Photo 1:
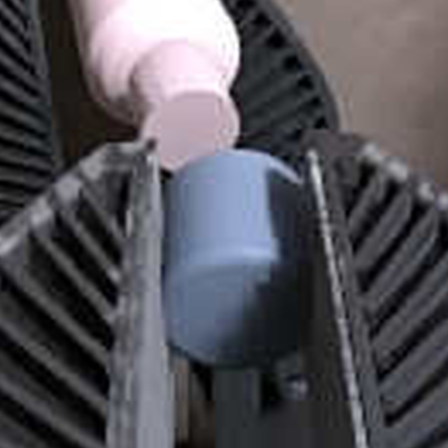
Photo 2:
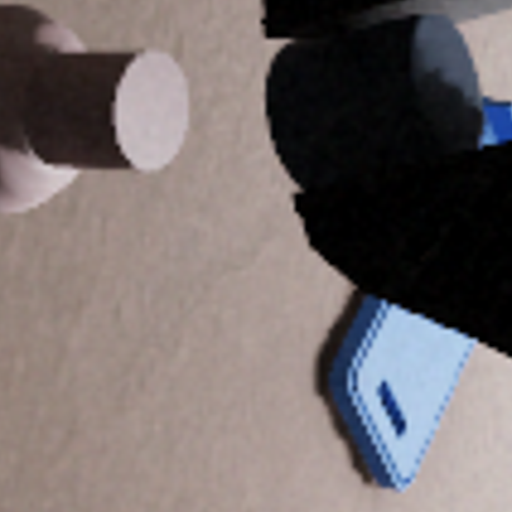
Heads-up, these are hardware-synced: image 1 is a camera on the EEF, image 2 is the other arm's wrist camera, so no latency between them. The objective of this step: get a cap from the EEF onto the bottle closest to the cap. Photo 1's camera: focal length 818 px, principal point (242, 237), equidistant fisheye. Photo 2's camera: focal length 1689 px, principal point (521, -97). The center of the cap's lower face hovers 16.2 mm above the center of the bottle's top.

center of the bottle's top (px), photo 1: (191, 132)
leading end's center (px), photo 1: (233, 207)
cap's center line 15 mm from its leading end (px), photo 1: (239, 318)
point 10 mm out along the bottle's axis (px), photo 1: (211, 185)
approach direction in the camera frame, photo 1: [-0.26, -0.66, 0.71]
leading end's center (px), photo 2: (306, 119)
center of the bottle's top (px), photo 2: (153, 110)
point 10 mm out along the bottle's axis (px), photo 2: (240, 111)
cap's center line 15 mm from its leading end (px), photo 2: (448, 84)
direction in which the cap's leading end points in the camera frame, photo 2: [-0.89, 0.26, 0.37]
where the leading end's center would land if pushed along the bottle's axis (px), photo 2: (165, 117)
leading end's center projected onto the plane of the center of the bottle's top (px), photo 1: (197, 118)
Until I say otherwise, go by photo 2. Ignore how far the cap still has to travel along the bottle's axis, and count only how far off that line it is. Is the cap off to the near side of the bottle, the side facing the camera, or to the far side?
far
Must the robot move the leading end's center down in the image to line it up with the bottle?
no
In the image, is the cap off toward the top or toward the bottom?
Bottom
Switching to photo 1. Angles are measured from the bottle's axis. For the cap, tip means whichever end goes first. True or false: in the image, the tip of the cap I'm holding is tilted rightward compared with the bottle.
True
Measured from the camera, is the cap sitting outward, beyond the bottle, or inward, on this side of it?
Inward
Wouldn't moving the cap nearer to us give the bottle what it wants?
No
